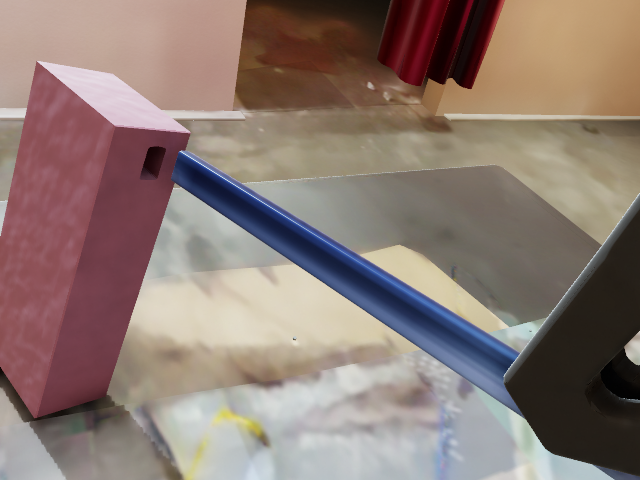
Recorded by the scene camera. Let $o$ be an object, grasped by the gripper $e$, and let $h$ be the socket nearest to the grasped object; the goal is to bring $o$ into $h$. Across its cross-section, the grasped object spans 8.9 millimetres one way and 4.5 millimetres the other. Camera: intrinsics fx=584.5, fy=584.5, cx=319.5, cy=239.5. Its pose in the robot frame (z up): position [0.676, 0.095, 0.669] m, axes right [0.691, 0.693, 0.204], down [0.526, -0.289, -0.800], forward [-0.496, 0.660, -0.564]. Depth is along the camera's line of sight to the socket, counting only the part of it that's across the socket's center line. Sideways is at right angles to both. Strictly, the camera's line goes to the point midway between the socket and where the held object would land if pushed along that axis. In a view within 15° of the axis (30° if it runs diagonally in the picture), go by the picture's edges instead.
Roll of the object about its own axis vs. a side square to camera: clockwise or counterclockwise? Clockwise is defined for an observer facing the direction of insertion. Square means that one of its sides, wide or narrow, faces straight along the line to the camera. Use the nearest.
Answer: counterclockwise
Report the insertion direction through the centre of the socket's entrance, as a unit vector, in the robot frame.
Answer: [-1.00, 0.00, 0.00]
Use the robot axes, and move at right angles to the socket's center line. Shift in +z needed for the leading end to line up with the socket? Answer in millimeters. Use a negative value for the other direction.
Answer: -1.8
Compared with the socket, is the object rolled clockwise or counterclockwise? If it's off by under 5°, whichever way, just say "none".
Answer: none
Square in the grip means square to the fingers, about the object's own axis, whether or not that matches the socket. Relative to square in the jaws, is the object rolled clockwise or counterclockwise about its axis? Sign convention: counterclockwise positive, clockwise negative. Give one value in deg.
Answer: -18
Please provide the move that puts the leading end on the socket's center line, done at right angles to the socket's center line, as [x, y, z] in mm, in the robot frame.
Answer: [0.0, -4.3, -1.8]
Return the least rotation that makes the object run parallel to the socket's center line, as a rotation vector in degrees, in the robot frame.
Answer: [0, 6, 0]
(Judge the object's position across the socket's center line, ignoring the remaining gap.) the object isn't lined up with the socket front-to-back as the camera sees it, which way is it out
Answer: back, away from the camera
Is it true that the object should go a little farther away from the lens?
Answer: No
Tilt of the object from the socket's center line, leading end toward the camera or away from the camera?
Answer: away
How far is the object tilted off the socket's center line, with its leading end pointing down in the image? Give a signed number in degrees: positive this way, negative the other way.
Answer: 4
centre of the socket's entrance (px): [153, 163]
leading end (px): [181, 165]
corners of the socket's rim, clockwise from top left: [149, 145], [167, 147], [156, 180], [138, 179]
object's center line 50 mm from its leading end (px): [309, 248]
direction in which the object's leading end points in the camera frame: [-0.71, -0.44, 0.55]
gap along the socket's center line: 6.8 mm
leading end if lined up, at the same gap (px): [166, 175]
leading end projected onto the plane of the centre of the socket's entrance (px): [167, 154]
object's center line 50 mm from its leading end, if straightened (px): [306, 266]
